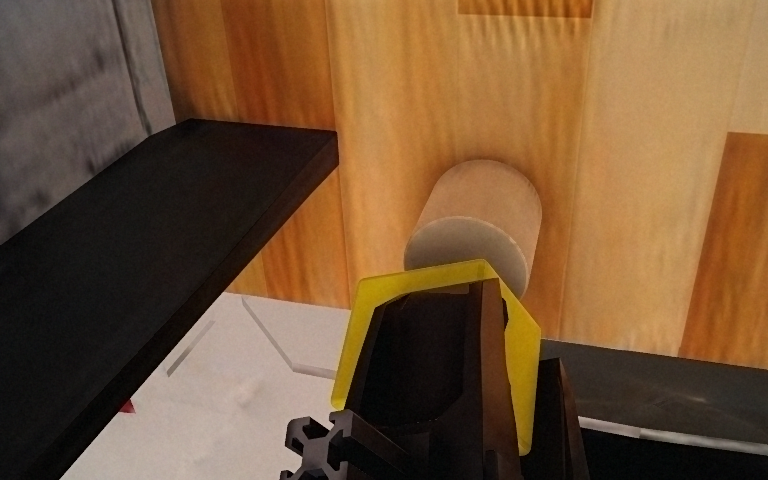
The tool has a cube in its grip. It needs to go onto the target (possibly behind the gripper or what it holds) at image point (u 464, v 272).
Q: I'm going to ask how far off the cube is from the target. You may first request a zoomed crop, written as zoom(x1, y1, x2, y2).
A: zoom(270, 130, 570, 430)
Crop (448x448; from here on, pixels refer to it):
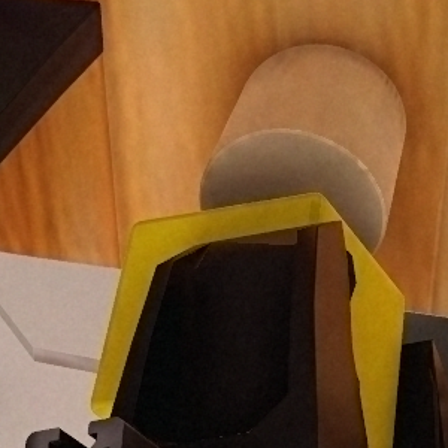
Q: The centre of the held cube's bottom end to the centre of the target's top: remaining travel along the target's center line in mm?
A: 12 mm
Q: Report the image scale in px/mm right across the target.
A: 6.7
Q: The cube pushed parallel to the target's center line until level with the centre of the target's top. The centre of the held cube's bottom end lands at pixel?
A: (285, 212)
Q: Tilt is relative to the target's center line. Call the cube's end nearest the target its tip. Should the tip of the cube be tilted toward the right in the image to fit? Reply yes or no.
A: yes
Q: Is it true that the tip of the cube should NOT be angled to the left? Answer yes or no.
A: yes
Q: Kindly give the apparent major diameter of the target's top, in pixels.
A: 191 px
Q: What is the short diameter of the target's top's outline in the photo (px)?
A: 154 px
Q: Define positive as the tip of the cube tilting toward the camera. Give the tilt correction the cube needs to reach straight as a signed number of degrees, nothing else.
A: -22
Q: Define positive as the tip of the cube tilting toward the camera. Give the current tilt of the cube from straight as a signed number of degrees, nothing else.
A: 22
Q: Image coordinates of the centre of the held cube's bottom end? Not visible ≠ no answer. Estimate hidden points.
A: (270, 257)
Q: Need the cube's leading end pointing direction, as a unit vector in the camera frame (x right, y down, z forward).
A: [0.18, -0.82, 0.54]
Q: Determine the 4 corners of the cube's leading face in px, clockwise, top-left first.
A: (129, 218), (322, 186), (408, 294), (228, 313)
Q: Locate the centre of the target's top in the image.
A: (289, 213)
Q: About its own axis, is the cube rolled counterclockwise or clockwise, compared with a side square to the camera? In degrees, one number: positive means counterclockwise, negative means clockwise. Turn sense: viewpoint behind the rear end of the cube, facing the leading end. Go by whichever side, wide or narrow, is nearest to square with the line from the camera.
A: 31
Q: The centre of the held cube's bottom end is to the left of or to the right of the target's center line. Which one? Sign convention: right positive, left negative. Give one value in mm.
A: -1
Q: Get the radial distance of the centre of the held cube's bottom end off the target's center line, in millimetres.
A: 1 mm
